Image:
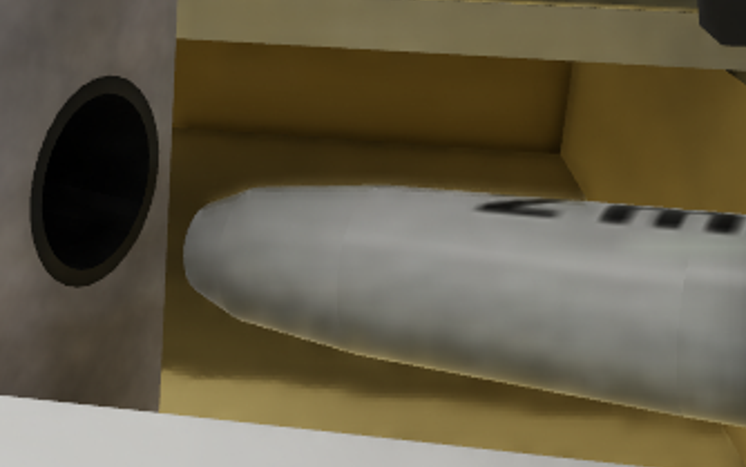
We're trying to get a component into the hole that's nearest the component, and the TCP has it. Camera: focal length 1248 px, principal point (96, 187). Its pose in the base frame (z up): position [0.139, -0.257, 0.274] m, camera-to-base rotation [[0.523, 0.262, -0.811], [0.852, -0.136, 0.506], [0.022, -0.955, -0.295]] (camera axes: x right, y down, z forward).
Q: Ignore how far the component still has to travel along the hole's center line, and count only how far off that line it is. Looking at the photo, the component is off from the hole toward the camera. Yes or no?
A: No

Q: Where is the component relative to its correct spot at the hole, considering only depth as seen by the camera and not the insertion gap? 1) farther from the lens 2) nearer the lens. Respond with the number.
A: 1

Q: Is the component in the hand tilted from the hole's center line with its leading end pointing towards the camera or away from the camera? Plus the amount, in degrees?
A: 2 degrees away

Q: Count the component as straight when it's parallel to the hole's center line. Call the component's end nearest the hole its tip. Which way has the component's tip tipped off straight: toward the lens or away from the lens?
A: Away from the lens, by 2°.

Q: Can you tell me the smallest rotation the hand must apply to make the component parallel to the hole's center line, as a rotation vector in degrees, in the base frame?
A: [-2, 5, 0]

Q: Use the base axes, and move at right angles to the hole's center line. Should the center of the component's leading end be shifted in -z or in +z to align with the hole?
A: +z

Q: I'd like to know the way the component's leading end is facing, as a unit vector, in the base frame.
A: [-0.91, -0.40, -0.10]
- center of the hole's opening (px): (98, 182)
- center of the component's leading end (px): (205, 247)
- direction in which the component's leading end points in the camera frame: [-0.82, -0.09, 0.57]
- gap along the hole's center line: 11.1 mm
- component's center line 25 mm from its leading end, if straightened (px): (414, 298)
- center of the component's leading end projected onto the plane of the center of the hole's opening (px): (124, 227)
